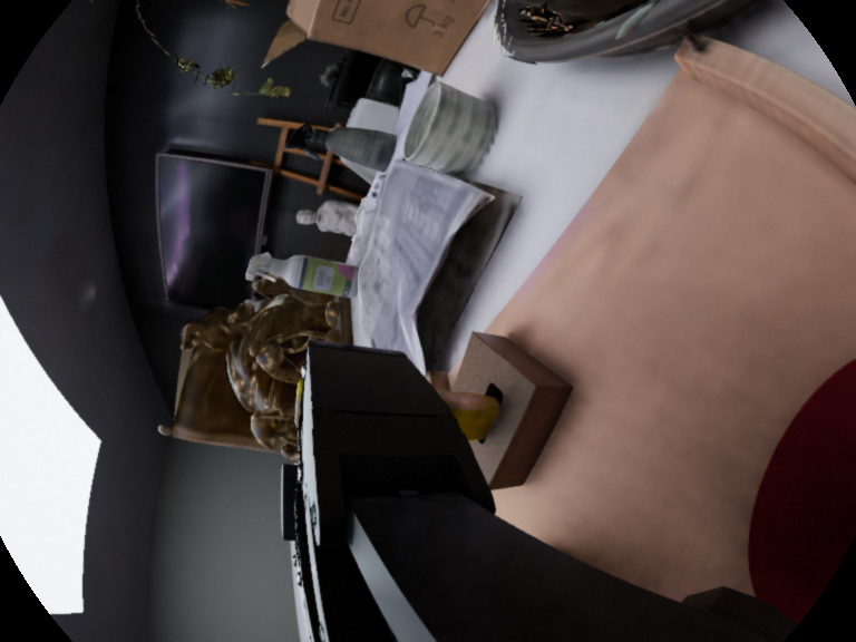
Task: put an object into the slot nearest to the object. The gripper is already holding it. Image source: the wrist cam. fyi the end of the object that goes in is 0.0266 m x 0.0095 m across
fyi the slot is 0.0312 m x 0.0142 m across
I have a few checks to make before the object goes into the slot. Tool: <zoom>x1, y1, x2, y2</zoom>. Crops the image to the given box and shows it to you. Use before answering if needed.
<zoom>430, 370, 550, 490</zoom>
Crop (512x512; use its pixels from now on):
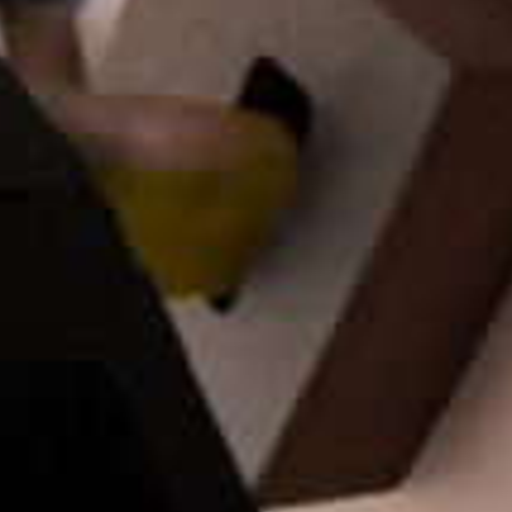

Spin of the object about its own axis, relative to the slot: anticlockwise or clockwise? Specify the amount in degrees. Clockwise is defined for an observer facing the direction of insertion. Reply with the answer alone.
7 degrees clockwise

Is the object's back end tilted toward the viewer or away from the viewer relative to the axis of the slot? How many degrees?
3 degrees away

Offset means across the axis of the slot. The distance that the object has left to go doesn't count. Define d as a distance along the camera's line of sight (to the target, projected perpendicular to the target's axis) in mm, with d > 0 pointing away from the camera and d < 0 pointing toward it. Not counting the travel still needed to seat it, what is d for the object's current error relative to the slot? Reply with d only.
-4.7

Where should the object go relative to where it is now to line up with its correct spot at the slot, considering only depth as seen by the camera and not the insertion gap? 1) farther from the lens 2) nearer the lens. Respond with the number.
1

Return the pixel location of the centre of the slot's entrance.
(242, 186)

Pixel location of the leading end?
(259, 206)

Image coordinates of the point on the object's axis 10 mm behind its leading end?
(184, 206)

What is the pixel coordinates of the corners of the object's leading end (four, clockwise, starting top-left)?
(280, 108), (313, 156), (238, 299), (211, 250)

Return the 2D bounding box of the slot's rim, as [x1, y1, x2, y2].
[173, 44, 319, 324]

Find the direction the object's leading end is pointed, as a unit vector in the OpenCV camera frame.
[0.93, 0.13, 0.35]

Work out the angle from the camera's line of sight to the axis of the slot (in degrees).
55

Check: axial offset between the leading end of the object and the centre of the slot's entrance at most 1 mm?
Yes

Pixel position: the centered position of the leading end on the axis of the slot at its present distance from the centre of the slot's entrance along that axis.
(236, 186)

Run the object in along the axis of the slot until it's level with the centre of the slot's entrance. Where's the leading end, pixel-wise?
(265, 206)
